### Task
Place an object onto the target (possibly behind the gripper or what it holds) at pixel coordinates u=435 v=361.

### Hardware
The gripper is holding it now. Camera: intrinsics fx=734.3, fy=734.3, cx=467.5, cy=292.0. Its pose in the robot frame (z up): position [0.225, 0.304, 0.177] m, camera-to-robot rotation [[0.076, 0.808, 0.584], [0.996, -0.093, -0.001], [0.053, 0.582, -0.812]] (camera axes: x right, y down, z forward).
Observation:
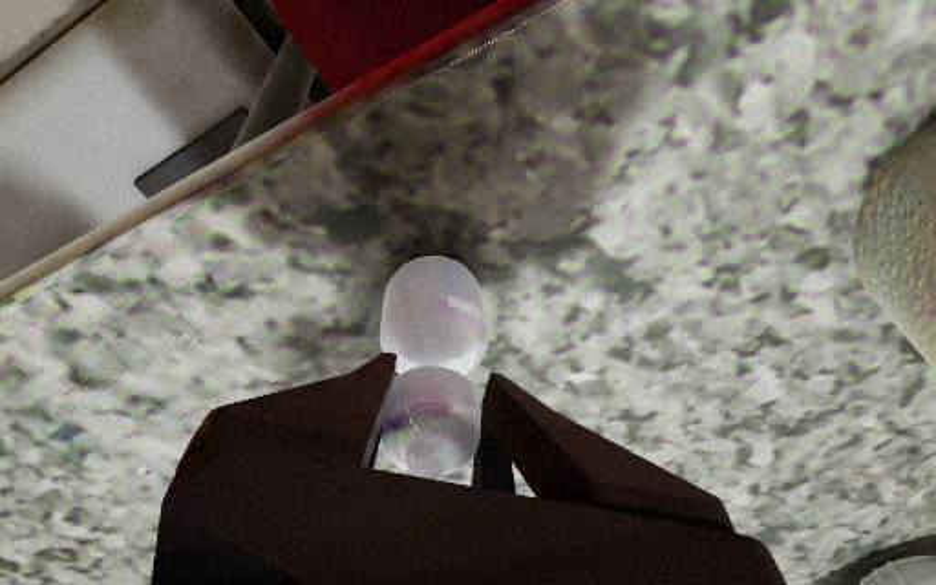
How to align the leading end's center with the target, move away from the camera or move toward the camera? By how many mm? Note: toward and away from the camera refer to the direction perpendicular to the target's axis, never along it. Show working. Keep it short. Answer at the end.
Leading end at (432, 401), target at (435, 361)
Gap along the axis ≈ 22.5 mm
Pushed straight on, it lands at (431, 339)
Its miss has a component of 21.7 px toward the camera
Scale that way ≈ 2.96 px/mm
Offset = 21.7 / 2.96 = 7.3 mm
Answer: away, 7.3 mm

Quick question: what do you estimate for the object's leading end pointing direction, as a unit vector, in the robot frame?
[0.03, 0.08, -1.00]

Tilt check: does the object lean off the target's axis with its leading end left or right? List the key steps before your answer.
Leading end at (432, 401)
20 mm back along its center line: (426, 467)
If it were straight, that would be at (434, 468)
The difference has a component of 7.4 px left
At about 4.8 px/mm, that's 7.4 / 4.8 = 1.5 mm
Its back end leans asin(1.5 / 20) = 4° that way, so its leading end points right
Answer: right

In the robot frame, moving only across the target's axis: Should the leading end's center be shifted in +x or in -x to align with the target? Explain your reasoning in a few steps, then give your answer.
Move right ≈ 0.7 mm, along [0.09, 1.00, 0.00]
Move away from the camera ≈ 7.3 mm, along [1.00, -0.09, 0.00]
x: 0.7 × 0.09 + 7.3 × 1.0 = 7.4 mm
Answer: +x

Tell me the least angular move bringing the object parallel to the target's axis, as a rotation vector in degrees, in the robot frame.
[-4, 1, 0]

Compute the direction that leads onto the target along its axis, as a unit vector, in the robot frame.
[0.00, 0.00, -1.00]

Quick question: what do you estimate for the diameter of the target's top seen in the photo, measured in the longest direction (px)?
65 px

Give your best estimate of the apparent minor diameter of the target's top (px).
49 px

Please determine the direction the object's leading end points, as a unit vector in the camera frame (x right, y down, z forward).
[0.02, -0.57, 0.82]

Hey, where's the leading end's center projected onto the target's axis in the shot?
(436, 423)
